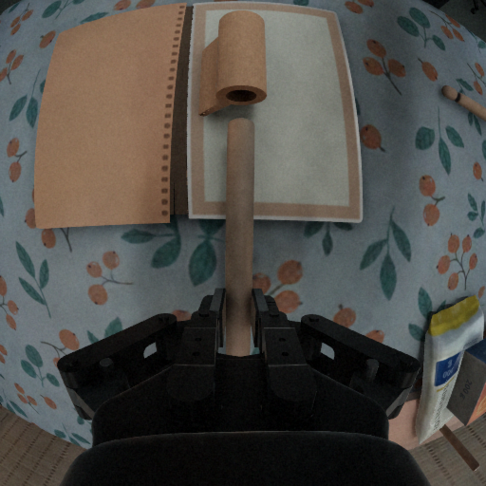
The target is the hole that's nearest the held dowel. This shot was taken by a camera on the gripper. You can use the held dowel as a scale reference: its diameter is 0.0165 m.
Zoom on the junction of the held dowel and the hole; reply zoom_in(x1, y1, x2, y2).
zoom_in(140, 50, 340, 250)
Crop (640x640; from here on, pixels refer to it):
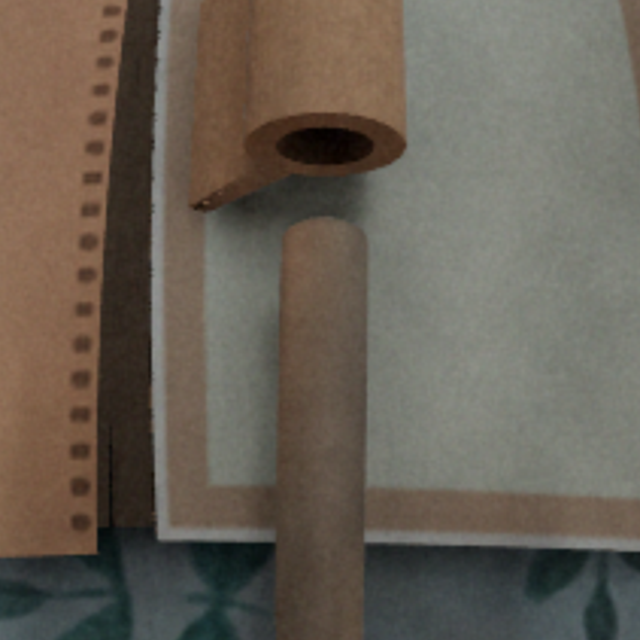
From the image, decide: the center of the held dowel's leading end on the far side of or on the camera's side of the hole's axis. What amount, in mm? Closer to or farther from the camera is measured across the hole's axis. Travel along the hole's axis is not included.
far side, 2.1 mm
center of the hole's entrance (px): (325, 147)
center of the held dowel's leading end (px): (325, 222)
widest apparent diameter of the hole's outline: 98 px
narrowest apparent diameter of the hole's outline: 38 px
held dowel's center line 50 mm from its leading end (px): (320, 480)
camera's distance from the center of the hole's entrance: 16.0 cm
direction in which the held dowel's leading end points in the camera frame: [0.02, -0.99, -0.14]
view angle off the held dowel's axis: 69°
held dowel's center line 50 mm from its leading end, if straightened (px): (324, 480)
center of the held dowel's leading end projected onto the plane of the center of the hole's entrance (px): (325, 151)
